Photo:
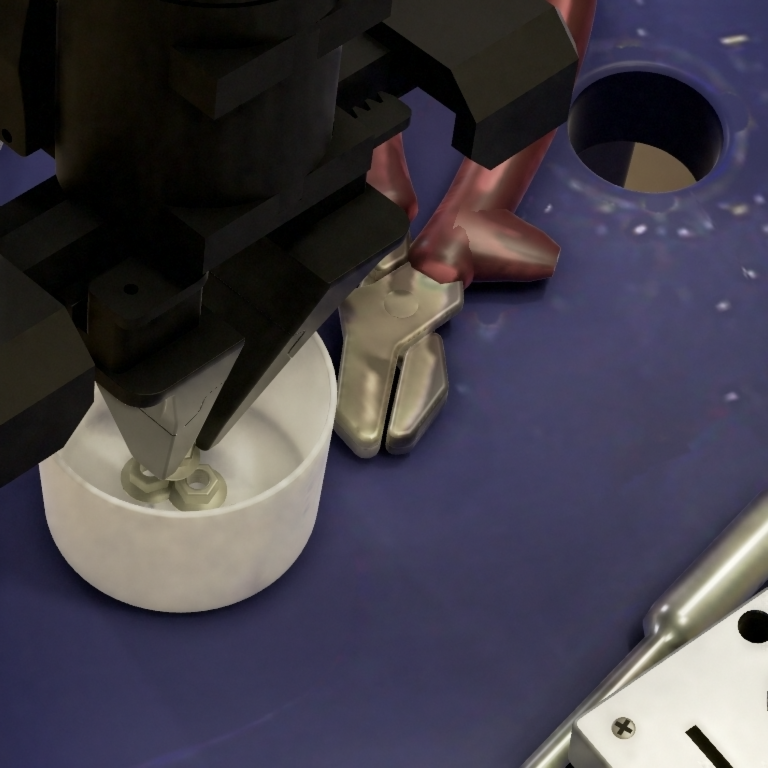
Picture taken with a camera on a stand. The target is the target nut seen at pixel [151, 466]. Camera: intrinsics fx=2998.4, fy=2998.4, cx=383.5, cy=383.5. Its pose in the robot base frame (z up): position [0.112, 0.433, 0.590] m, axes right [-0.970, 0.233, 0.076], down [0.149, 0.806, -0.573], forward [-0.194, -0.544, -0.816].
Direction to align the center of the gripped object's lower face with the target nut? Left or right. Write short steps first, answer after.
Lower end at [170, 454], target nut at [151, 466]
Gap along the axis ≈ 4.3 mm
Pushed straight on, it lands at [169, 464]
Its miss has a component of 18.7 px right
Scale that way ≈ 4.33 px/mm
Offset = 18.7 / 4.33 = 4.3 mm
Answer: left

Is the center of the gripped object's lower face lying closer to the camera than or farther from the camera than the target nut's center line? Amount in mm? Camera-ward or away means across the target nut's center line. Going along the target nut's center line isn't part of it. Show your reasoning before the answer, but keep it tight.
Lower end at [170, 454], target nut at [151, 466]
Gap along the axis ≈ 4.3 mm
Pushed straight on, it lands at [169, 464]
Its miss has a component of 2.3 px farther from the camera
Scale that way ≈ 3.61 px/mm
Offset = 2.3 / 3.61 = 0.6 mm
Answer: farther, 0.6 mm

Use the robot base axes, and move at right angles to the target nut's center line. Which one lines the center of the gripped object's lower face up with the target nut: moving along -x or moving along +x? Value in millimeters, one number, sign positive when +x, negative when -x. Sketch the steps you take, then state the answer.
Move right ≈ -4.3 mm, along [-0.98, 0.21, 0.00]
Move farther from the camera ≈ -0.6 mm, along [-0.21, -0.98, 0.00]
x: -4.3 × -0.98 + -0.6 × -0.21 = 4.3 mm
Answer: +4.3

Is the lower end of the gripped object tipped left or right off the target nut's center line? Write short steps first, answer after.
Lower end at [170, 454]
10 mm back along its center line: [181, 433]
If it were straight, that would be at [170, 429]
The difference has a component of 10.3 px right
At about 4.4 px/mm, that's 10.3 / 4.4 = 2.3 mm
Its top leans asin(2.3 / 10) = 13° that way, so its lower end points left
Answer: left

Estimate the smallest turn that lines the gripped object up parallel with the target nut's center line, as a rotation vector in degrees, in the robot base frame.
[7, 12, 0]

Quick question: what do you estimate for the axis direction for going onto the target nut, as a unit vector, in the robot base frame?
[0.00, 0.00, -1.00]

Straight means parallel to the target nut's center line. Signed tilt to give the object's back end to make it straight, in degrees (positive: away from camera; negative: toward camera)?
+5°

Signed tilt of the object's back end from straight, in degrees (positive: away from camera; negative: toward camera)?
-5°

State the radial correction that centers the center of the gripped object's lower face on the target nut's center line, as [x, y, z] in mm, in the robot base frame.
[4.4, -0.3, 0.0]

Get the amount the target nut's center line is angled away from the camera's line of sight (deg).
33 deg

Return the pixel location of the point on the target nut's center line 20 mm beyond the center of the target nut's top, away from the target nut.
[152, 417]
